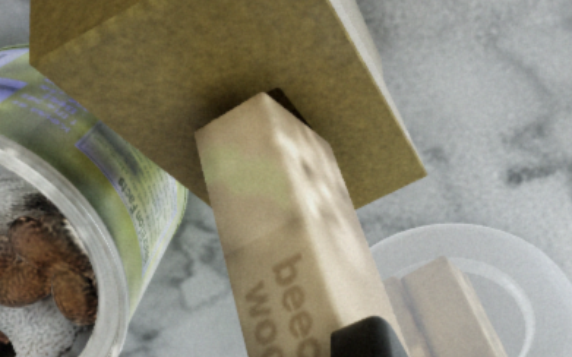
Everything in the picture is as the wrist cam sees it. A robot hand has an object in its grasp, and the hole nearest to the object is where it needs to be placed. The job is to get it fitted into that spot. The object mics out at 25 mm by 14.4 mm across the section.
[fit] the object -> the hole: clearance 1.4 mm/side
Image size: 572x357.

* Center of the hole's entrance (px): (270, 146)
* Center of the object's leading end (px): (265, 137)
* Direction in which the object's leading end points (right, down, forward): [-0.29, -0.79, 0.54]
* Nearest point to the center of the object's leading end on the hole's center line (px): (274, 158)
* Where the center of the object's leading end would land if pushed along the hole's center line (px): (262, 124)
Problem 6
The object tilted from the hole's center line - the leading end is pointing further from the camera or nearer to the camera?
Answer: Nearer
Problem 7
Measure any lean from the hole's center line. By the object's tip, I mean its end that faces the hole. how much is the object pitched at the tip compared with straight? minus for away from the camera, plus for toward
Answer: +6°
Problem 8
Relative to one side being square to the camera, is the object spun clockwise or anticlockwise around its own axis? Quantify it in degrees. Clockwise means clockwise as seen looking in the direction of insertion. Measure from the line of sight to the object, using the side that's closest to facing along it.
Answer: 23° anticlockwise
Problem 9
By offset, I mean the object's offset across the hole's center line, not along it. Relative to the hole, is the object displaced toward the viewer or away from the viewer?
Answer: Toward the viewer
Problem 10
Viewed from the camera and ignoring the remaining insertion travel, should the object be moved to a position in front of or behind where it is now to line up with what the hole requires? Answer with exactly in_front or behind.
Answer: behind
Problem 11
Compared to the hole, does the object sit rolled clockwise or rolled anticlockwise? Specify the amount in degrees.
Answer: 7° anticlockwise
